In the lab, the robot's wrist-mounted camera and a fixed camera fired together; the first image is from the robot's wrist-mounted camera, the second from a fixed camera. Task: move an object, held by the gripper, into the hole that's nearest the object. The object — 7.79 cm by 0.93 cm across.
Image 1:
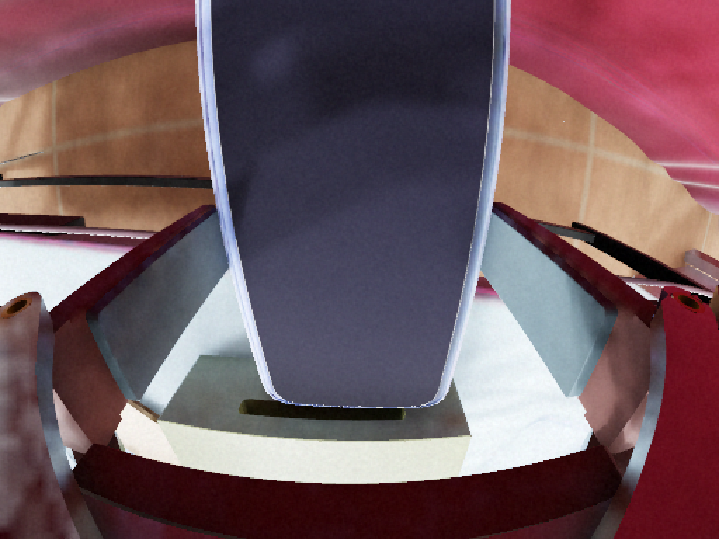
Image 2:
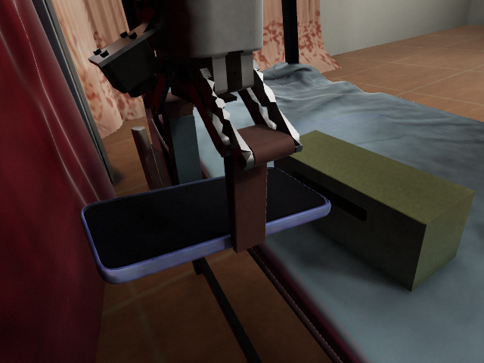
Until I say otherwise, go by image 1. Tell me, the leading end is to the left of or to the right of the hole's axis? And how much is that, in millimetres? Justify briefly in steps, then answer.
Leading end at (355, 401), hole at (319, 411)
Gap along the axis ≈ 9.8 mm
Pushed straight in, it lands at (356, 416)
Its miss has a component of 35.9 px right
Scale that way ≈ 2.16 px/mm
Offset = 35.9 / 2.16 = 16.6 mm
=> right, 16.6 mm
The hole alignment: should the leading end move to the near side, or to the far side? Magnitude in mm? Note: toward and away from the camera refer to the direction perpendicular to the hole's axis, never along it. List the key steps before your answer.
Image 1: leading end at (355, 401), hole at (319, 411)
Image 2: leading end at (301, 186), hole at (325, 193)
Let g be the gap along the axis, d the offset away from image 1's camera, and s the offset to the right in image 1
s ≈ 16.6 mm
In image 1 it looks 2.3 mm out along the axis: 0.7 g + 0.71 d - 0.05 s = 2.3
In image 2 it looks -14.0 mm across the axis (down is positive): 0.8 d - 0.6 s = -14.0
Solving: g = 9.6 mm, d = -5.0 mm
=> far side, 5.0 mm
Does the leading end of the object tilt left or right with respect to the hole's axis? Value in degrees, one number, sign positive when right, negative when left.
0
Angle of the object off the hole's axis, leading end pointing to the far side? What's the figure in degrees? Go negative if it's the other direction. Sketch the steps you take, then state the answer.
If it were straight, the object would be seen about 45° from end-on
It's seen about 35° from end-on
Its back end leans 45 - 35 = 10° to the near side, so its leading end points to the far side
=> +10
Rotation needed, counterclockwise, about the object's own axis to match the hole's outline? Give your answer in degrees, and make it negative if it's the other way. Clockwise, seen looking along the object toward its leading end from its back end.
+1
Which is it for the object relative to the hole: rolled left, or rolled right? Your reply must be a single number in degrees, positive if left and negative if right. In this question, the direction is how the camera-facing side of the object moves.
+1
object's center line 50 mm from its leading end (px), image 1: (353, 316)
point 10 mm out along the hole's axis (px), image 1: (317, 396)
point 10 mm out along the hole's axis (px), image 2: (316, 198)
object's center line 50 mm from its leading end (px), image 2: (250, 200)
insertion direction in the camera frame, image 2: [0.83, -0.36, 0.42]
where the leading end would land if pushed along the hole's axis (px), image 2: (310, 182)
